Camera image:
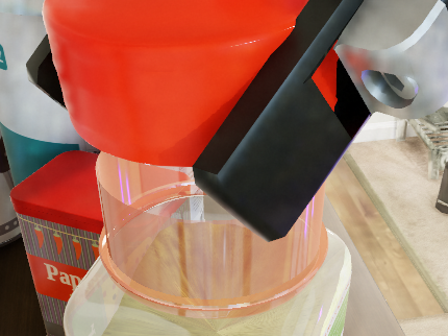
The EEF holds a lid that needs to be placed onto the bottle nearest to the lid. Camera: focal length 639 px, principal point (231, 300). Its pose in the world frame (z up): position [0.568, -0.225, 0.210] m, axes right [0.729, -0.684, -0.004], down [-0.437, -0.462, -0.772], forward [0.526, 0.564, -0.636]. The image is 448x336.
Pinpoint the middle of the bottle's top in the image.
(213, 232)
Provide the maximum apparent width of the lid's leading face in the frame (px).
285
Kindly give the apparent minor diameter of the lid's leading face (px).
134
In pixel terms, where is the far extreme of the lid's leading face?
(208, 31)
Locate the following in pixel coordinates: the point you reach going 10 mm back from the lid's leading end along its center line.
(204, 37)
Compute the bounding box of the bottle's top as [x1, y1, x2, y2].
[97, 177, 328, 305]
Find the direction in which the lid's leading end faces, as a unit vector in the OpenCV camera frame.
[0.09, 0.71, 0.70]
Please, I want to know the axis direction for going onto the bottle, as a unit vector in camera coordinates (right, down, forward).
[0.00, 0.77, 0.64]
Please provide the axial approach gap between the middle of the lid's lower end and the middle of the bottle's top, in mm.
33
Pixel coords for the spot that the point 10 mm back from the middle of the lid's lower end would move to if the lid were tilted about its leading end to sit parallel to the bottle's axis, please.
(209, 35)
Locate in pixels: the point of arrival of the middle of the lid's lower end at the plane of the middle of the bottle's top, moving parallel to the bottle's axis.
(214, 232)
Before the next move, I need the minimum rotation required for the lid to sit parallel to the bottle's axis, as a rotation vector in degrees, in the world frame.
[-1, 7, 0]
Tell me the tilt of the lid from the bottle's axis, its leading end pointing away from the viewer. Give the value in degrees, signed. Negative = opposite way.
+5
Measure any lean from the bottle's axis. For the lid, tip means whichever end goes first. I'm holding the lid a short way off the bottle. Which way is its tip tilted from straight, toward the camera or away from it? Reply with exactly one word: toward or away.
away
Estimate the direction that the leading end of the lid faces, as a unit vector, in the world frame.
[0.12, 0.01, -0.99]
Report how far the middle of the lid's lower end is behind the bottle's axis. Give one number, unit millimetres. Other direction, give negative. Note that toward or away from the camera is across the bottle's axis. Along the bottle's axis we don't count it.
0
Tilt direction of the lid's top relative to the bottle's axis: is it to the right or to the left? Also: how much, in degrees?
5° left
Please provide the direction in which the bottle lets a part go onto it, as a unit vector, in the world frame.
[0.00, 0.00, -1.00]
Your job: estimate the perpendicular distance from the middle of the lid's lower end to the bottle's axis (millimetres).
0
